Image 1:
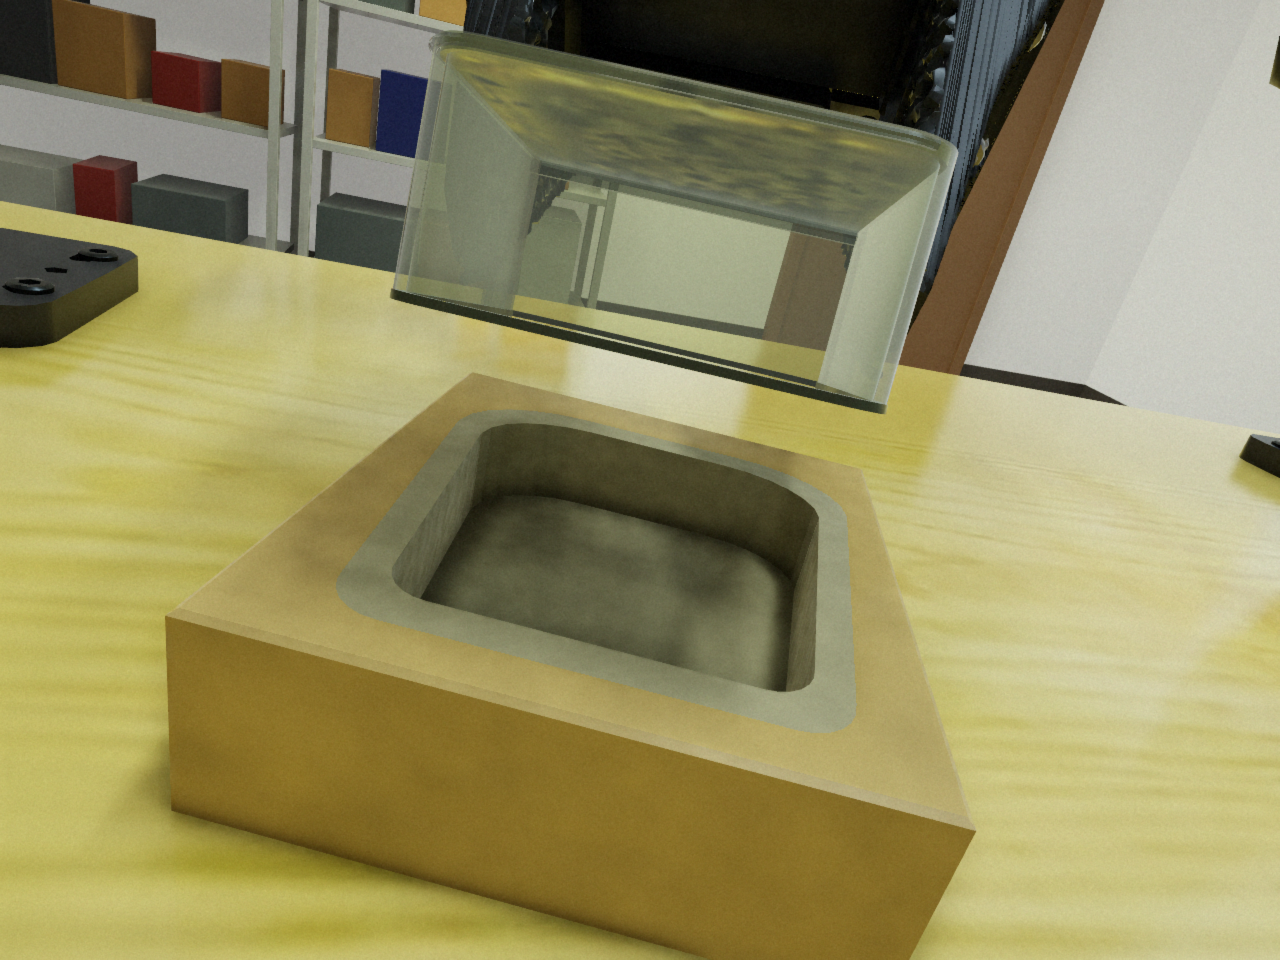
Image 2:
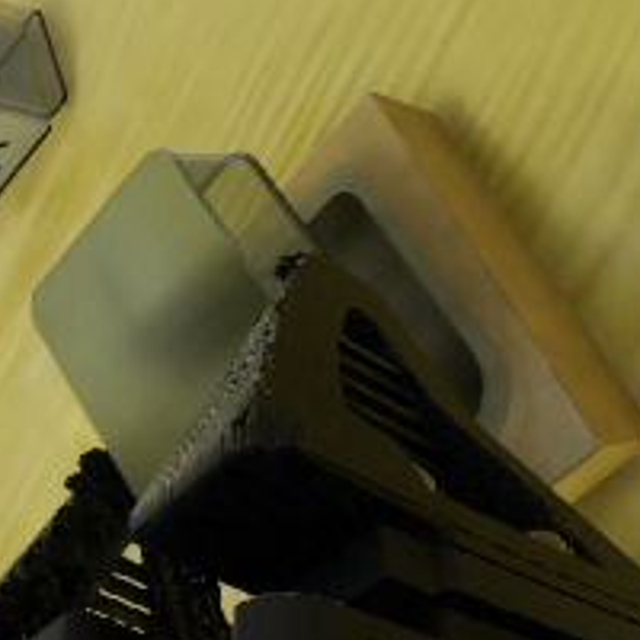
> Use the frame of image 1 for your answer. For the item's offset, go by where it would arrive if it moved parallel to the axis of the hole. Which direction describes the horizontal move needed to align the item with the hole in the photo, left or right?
Right

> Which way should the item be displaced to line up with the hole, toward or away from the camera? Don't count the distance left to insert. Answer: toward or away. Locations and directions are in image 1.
away

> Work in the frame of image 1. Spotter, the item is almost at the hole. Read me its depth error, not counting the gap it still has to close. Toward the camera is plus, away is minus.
+3 mm

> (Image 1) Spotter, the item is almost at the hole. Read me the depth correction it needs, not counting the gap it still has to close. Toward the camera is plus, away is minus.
-3 mm

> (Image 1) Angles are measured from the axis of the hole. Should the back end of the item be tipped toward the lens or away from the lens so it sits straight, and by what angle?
Toward the lens, 13.4°
